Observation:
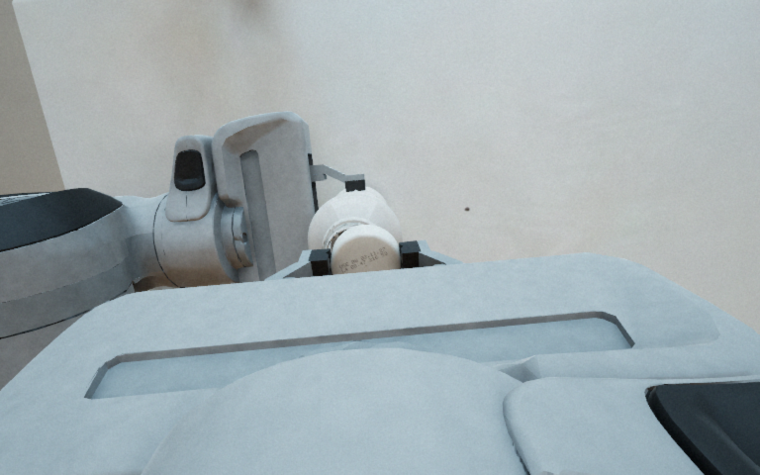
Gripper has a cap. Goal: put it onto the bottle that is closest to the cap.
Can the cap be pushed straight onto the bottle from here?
Not yet. Swing the cap's back end 10° toward the top of the picture, pivoting on its leading end. Move the cap 7.6 mm to the left. Then push it straight on.
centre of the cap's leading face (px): (366, 256)
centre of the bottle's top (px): (353, 254)
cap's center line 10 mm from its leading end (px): (366, 264)
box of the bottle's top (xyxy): [324, 227, 381, 281]
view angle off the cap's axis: 25°
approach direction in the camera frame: [-0.04, -0.20, 0.98]

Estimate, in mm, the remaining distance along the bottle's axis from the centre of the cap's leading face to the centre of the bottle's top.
Unclear from nearly end-on: about 1 to 21 mm. A side view would settle it.
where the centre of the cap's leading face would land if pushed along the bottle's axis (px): (366, 253)
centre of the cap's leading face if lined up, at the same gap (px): (352, 257)
